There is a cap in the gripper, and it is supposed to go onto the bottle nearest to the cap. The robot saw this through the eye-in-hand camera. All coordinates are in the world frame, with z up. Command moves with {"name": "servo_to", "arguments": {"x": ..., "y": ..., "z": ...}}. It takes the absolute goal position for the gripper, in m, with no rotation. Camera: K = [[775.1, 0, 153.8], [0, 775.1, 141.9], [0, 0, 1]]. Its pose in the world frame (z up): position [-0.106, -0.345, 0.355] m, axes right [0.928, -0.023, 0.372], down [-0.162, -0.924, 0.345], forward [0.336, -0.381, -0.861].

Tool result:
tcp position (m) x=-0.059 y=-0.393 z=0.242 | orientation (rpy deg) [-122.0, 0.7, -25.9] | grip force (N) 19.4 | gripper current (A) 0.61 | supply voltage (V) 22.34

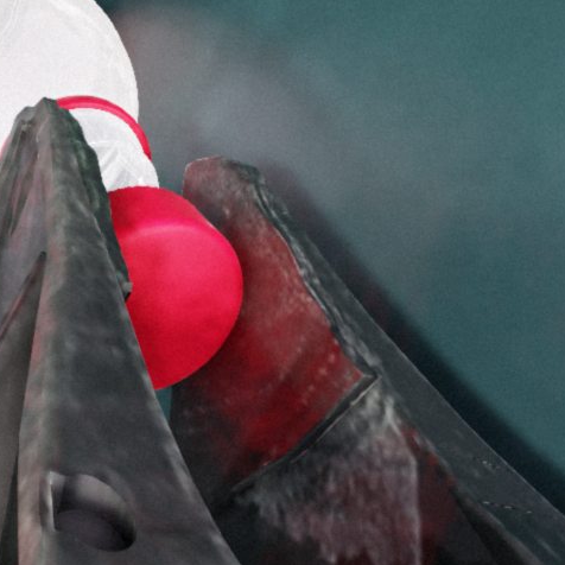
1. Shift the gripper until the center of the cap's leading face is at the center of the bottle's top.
{"name": "servo_to", "arguments": {"x": -0.059, "y": -0.387, "z": 0.227}}
